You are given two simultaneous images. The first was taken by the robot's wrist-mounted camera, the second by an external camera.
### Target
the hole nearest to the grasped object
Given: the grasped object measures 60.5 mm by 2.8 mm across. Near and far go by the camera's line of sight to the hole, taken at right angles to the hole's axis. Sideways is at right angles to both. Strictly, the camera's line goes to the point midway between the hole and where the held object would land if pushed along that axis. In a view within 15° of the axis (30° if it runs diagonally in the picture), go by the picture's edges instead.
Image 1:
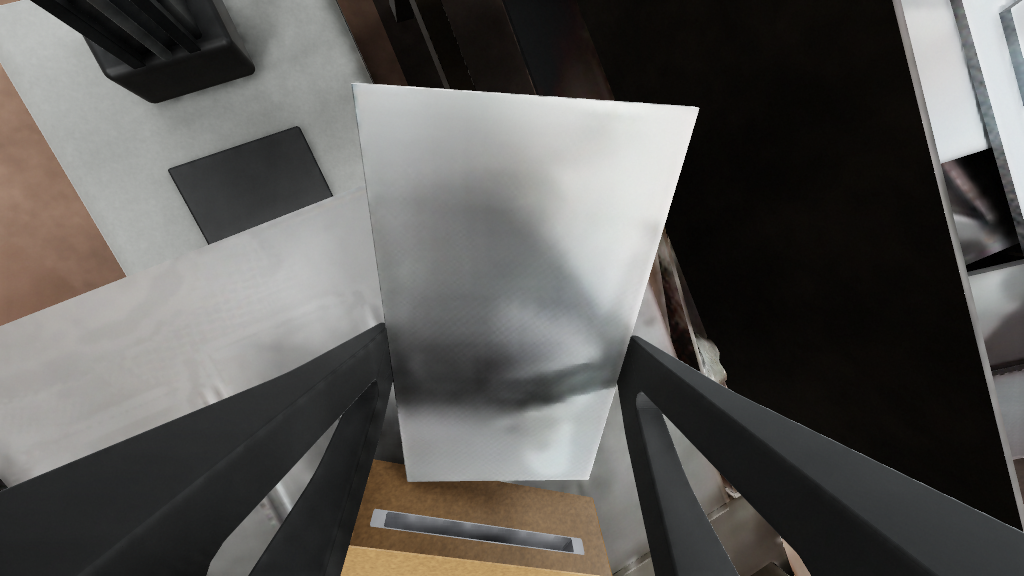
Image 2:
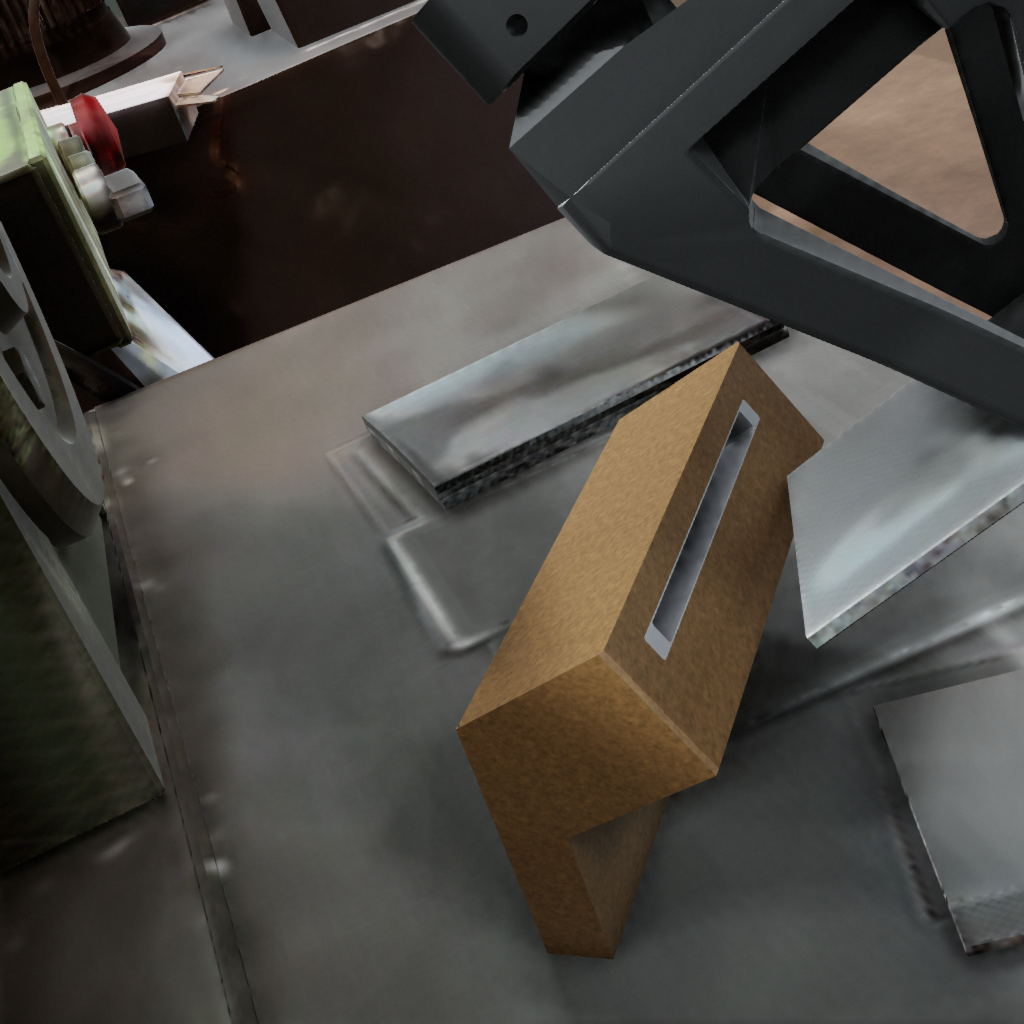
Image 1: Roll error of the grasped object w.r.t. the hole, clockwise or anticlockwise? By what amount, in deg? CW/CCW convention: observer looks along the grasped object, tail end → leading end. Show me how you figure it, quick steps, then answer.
Across its leading end, its midline runs from (408, 477) to (587, 475)
Matched to the hole, that would run from (408, 477) to (587, 475)
So it's rolled about 0°
Final answer: 0°
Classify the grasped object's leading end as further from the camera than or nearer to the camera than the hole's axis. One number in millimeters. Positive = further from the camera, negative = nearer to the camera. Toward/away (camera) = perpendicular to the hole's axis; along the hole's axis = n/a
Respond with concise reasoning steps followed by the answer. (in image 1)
Image 1: leading end at (499, 476), hole at (484, 532)
Image 2: leading end at (800, 552), hole at (708, 516)
Let g be the gap along the axis, d the offset away from image 1's camera, and s the offset to the right in image 1
s ≈ -5.2 mm
In image 1 it looks 15.4 mm out along the axis: 0.53 g + 0.85 d + 0.03 s = 15.4
In image 2 it looks 10.1 mm out along the axis: 0.85 g - 0.08 d - 0.52 s = 10.1
Solving: g = 9.8 mm, d = 12.2 mm
Final answer: 12.2
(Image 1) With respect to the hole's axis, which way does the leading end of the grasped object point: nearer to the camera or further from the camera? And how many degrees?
Further, 10°
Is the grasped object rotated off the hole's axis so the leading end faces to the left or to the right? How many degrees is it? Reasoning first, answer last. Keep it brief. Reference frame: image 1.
Leading end at (499, 476)
50 mm back along its center line: (508, 366)
If it were straight, that would be at (562, 369)
The difference has a component of 45.4 px to the left
At about 3.75 px/mm, that's 45.4 / 3.75 = 12.1 mm
Its tail end leans asin(12.1 / 50) = 14° that way, so its leading end points to the right
Final answer: Right, 14°
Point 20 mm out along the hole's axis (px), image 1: (507, 497)
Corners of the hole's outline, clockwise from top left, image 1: (387, 511), (571, 538), (574, 552), (383, 527)
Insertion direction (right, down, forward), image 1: [-0.36, 0.82, 0.45]
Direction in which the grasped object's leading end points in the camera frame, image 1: [-0.07, 0.85, 0.52]
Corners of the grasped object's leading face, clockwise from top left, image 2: (786, 476), (796, 486), (818, 648), (805, 636)
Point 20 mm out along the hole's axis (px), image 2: (801, 463)
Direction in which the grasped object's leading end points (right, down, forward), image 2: [-0.71, 0.60, 0.37]
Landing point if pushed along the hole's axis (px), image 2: (755, 576)
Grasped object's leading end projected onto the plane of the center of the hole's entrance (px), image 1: (489, 493)
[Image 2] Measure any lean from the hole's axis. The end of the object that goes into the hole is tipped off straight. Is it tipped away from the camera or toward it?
toward
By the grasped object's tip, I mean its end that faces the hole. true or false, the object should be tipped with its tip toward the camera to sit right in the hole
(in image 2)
false
